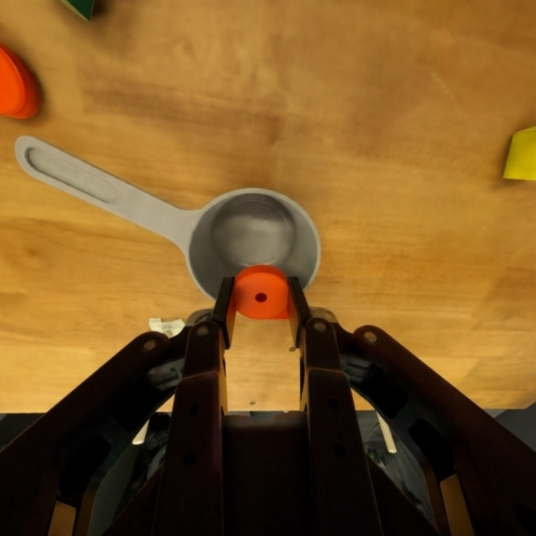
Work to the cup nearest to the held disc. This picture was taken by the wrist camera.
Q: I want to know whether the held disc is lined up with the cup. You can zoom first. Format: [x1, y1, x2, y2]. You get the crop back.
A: [130, 120, 420, 410]
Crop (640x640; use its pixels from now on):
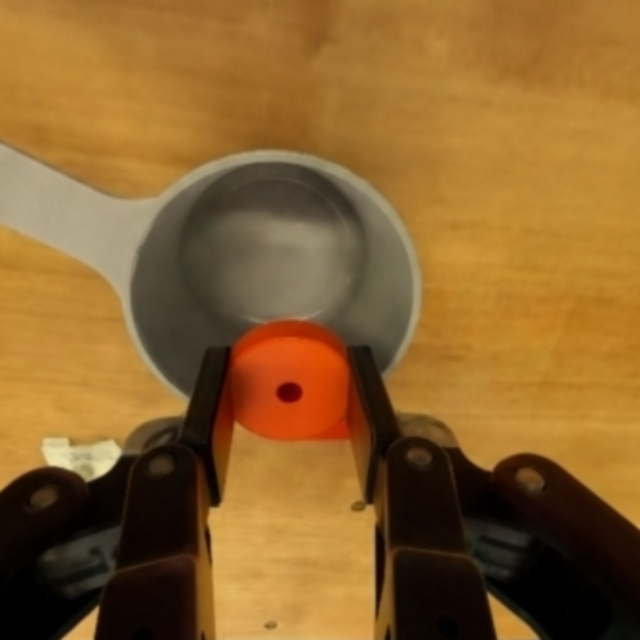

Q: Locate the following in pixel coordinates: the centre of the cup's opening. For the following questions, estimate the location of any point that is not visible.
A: (275, 312)

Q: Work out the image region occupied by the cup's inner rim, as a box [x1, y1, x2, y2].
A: [131, 162, 413, 421]

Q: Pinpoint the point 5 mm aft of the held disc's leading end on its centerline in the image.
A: (290, 383)

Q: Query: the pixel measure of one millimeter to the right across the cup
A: 3.4

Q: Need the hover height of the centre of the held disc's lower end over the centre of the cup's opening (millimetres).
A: 6.1 mm

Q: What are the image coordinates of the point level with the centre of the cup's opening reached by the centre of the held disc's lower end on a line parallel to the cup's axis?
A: (289, 361)

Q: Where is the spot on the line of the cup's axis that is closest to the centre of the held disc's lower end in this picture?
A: (275, 321)

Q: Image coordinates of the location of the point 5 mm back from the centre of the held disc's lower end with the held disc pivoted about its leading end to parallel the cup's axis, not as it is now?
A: (290, 382)

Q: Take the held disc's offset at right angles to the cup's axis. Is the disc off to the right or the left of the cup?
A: It's off to the right.

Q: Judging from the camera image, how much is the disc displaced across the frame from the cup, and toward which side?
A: 3.4 mm toward the right

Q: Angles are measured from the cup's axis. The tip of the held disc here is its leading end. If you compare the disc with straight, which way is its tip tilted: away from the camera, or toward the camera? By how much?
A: Toward the camera, 4 degrees

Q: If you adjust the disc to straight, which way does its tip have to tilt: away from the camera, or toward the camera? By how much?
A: Away from the camera, 4 degrees

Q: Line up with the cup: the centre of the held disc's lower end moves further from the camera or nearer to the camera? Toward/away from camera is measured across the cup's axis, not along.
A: nearer

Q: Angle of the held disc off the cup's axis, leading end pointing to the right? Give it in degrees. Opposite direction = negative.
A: 1

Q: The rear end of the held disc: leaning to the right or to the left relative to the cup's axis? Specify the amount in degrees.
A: left, 1°
